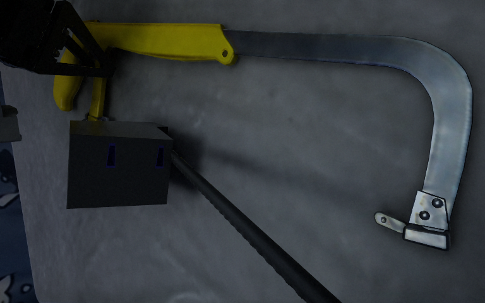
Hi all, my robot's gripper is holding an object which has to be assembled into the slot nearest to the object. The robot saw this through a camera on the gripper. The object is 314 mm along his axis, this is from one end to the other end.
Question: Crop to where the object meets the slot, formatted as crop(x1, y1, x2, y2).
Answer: crop(130, 110, 230, 210)
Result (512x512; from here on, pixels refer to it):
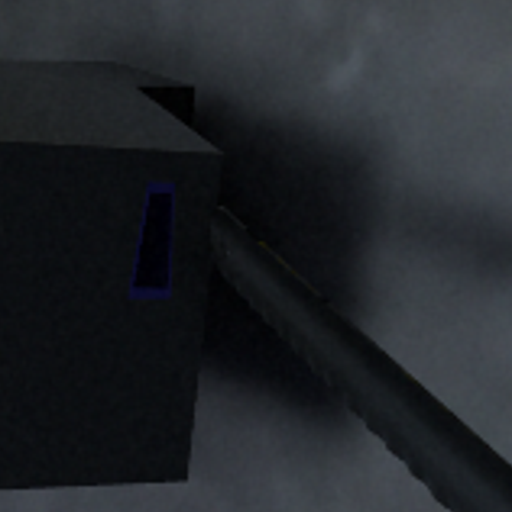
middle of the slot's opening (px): [158, 240]
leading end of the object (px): [213, 232]
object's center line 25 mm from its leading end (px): [263, 281]
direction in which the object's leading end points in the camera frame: [-0.46, -0.25, 0.85]
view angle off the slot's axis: 20°
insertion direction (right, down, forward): [-0.47, -0.24, 0.85]
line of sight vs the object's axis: 22°
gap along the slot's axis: 3 mm
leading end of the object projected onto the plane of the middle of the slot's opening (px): [207, 226]

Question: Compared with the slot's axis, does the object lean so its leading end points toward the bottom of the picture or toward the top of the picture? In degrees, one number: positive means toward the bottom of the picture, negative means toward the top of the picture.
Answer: -1

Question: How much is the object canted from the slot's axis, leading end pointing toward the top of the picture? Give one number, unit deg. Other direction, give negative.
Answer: 1

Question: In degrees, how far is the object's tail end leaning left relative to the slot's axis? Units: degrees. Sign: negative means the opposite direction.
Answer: 0

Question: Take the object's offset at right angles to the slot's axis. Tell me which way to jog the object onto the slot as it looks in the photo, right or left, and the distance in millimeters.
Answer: Left, 7 millimeters

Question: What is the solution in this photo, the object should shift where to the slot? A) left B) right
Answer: A

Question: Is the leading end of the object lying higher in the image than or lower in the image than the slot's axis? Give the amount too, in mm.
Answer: 1 mm higher

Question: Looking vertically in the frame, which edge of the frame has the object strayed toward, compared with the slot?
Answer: The top edge
